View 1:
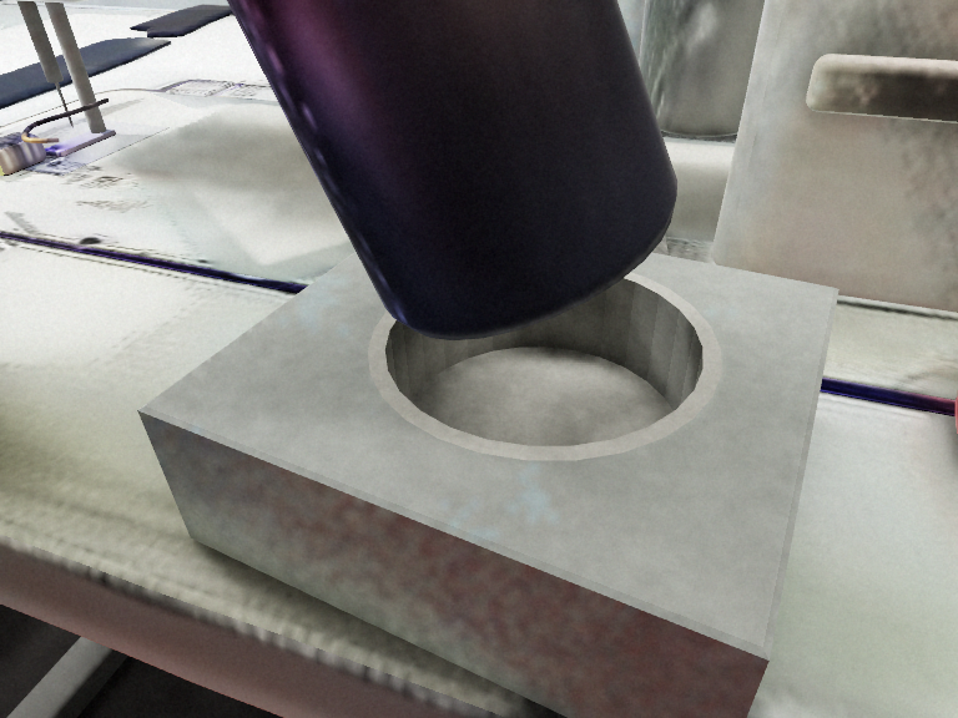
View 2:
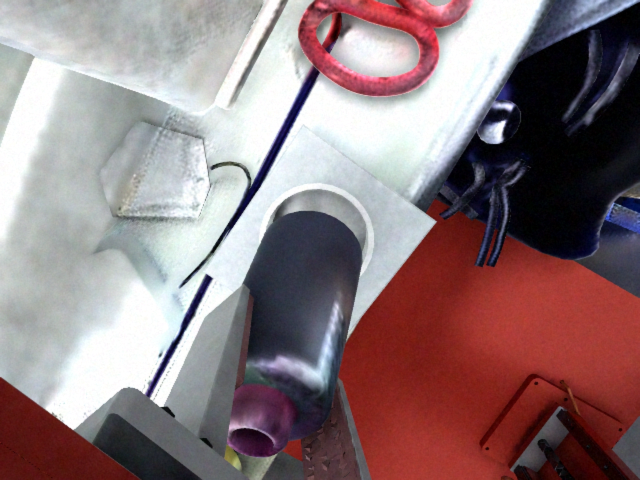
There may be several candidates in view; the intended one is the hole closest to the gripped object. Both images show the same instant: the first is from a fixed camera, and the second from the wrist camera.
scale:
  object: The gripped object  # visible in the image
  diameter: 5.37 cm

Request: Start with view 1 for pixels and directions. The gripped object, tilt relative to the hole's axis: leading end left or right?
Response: Right
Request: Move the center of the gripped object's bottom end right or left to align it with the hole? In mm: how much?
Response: Right, 2.5 mm
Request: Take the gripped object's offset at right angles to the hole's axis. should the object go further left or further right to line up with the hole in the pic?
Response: further right
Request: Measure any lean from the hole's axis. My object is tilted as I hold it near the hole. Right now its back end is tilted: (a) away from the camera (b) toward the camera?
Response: a
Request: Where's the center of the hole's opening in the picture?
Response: (541, 338)
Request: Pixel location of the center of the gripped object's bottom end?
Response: (530, 252)
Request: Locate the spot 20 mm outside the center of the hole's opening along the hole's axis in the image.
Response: (544, 243)
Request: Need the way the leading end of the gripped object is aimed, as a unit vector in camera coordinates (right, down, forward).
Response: [0.40, 0.77, 0.49]
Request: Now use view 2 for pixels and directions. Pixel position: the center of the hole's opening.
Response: (316, 241)
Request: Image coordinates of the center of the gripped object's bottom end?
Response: (312, 251)
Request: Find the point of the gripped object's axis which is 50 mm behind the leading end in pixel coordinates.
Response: (292, 316)
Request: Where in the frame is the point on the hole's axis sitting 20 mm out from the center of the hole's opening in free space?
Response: (314, 248)
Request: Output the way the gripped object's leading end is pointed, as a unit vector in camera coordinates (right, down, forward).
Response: [0.16, -0.53, 0.83]
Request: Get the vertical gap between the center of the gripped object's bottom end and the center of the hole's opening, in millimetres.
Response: 17.9 mm
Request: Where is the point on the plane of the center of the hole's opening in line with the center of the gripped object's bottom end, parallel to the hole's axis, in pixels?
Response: (314, 244)
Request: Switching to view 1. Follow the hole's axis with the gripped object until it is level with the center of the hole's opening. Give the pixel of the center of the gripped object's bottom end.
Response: (528, 336)
